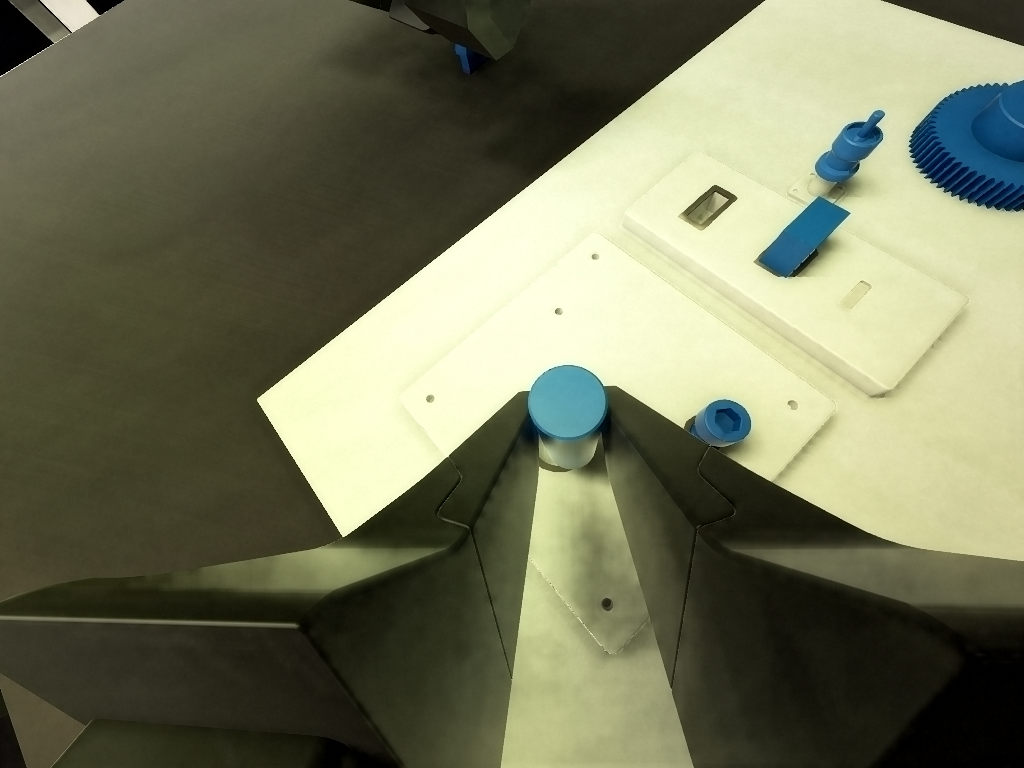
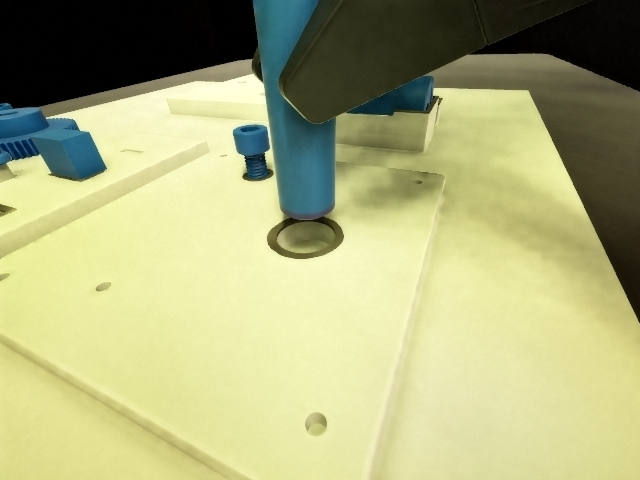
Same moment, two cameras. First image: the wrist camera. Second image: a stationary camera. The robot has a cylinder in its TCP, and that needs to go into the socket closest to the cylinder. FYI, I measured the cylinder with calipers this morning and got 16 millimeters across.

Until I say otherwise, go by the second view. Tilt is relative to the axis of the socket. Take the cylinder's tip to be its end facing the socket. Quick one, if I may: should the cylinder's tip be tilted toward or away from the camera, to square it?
Toward

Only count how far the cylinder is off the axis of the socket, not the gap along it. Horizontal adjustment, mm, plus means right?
-1.2 mm

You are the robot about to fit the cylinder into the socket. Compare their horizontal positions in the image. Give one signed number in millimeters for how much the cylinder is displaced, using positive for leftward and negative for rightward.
-1.2 mm

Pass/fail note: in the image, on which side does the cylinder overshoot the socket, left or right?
Right

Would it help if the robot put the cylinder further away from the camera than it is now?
No

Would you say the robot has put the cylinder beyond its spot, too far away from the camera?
Yes
